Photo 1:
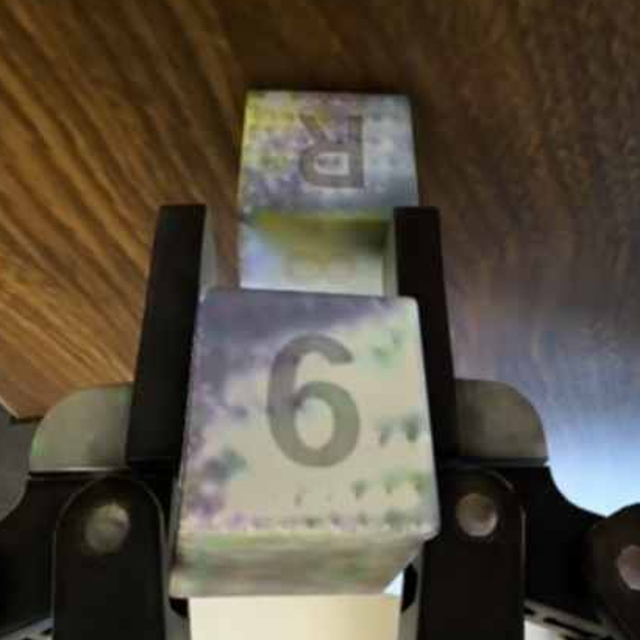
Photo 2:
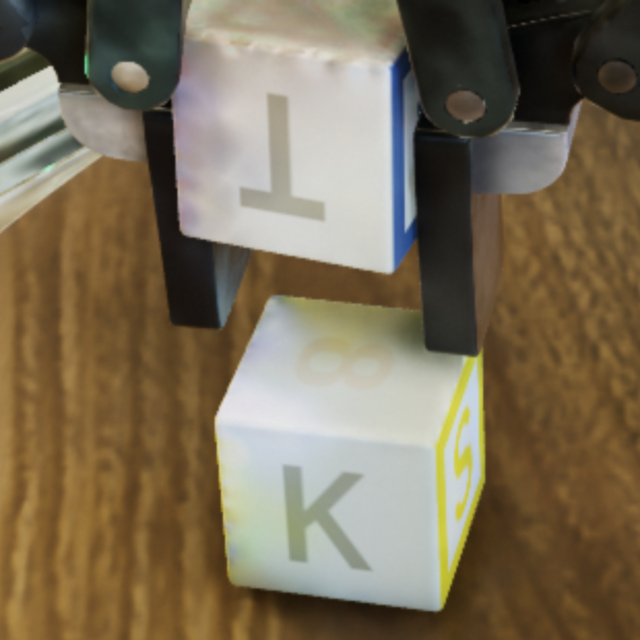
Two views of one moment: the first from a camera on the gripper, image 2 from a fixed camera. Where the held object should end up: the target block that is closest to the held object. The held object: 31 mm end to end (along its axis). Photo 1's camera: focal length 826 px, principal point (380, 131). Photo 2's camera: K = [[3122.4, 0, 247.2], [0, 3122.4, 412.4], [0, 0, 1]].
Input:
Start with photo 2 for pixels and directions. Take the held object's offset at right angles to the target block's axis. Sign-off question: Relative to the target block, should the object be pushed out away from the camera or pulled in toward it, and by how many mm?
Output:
In toward the camera, 11 mm

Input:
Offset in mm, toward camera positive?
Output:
-11 mm

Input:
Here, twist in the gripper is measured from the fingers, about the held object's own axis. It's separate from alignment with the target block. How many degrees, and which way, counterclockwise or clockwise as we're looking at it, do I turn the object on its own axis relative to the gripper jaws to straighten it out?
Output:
9 degrees counterclockwise

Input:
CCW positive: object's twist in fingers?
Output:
-9°

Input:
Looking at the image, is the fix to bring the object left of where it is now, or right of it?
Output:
The fix is to bring it right.

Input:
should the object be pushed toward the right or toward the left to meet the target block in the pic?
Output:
toward the right

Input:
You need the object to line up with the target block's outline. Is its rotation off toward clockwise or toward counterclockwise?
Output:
It's off toward clockwise.

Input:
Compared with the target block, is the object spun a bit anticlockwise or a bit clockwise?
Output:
clockwise

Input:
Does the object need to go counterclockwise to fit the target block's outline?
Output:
Yes
